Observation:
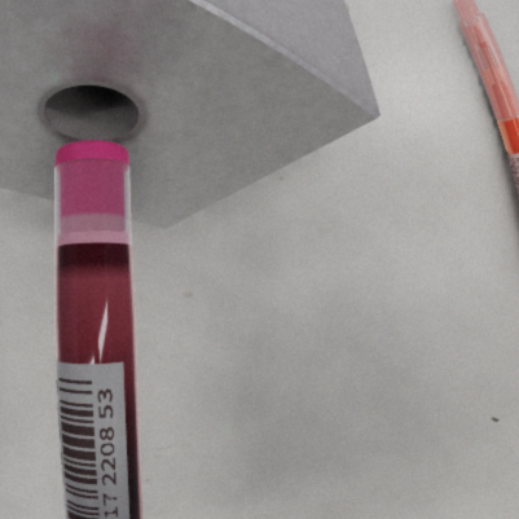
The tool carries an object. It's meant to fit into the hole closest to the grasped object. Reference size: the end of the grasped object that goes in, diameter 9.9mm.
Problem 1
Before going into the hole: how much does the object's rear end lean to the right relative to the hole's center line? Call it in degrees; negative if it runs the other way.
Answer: 4
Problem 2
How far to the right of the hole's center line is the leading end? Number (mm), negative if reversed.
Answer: 0
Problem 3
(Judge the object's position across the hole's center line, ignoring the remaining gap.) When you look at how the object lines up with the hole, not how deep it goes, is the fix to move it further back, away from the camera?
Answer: No
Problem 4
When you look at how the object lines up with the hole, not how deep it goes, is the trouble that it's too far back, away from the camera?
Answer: Yes
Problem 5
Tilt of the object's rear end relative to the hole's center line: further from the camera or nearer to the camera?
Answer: further
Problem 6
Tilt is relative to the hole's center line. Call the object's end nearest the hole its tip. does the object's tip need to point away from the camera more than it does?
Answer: yes
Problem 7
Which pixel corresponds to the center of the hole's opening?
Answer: [91, 114]
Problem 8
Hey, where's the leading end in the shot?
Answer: [91, 149]
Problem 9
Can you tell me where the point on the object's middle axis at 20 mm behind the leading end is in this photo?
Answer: [94, 303]
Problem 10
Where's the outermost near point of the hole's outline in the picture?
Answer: [93, 85]
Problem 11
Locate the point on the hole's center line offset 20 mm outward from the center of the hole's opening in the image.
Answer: [80, 266]
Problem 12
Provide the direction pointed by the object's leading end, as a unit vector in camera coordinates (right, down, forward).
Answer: [-0.03, -1.00, 0.07]
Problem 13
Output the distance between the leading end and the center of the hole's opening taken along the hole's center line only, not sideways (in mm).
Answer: 3 mm
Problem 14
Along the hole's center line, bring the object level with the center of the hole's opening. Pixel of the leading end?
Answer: [93, 133]
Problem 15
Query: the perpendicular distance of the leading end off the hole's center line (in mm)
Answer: 4 mm
